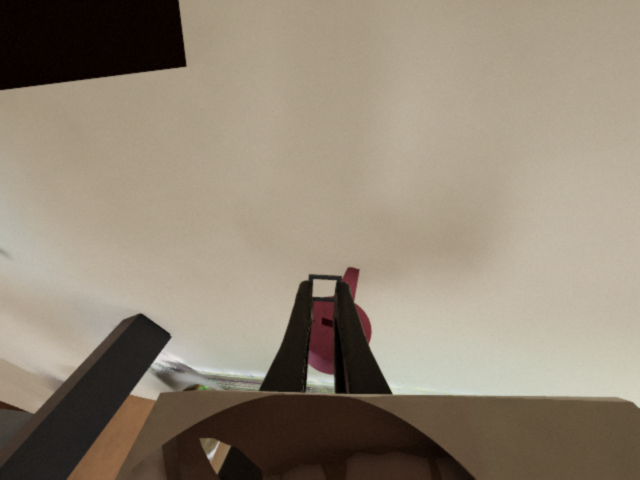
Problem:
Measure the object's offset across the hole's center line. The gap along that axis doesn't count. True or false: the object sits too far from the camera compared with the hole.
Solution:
False

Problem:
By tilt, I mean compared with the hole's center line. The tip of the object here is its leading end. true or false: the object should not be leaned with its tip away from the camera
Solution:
true

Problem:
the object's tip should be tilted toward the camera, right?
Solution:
yes

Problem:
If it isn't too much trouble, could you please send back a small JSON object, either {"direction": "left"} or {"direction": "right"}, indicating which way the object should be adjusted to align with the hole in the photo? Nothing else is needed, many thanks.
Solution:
{"direction": "right"}

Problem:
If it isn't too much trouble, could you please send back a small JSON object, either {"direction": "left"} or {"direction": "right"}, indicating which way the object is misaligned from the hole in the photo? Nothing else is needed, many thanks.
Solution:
{"direction": "left"}

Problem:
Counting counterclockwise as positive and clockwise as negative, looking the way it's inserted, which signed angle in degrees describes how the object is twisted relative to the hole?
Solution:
17°
